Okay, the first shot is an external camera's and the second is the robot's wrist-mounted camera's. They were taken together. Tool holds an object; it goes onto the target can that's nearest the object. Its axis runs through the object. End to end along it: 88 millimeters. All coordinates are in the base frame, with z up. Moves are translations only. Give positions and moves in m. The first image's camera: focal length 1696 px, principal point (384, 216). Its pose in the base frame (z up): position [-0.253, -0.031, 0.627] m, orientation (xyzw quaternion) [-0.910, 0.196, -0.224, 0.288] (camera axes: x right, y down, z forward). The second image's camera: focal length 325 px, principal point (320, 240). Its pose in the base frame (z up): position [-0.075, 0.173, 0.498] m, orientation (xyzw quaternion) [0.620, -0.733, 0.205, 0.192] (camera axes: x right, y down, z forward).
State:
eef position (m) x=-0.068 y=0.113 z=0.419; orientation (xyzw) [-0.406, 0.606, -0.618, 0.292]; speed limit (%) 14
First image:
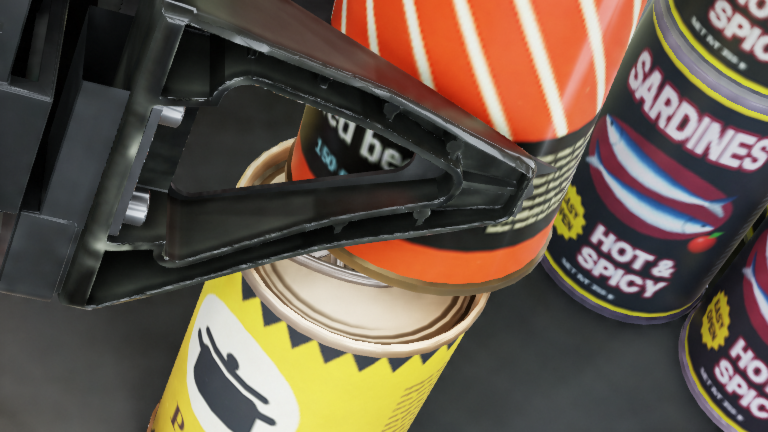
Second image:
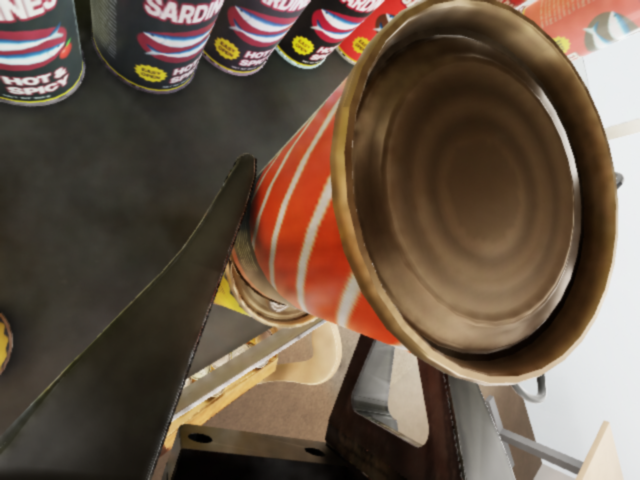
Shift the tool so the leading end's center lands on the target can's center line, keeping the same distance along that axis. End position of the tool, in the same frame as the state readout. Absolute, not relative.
x=-0.078 y=0.113 z=0.419

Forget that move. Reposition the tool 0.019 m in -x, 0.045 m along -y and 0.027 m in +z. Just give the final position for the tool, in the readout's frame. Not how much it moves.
x=-0.087 y=0.068 z=0.446
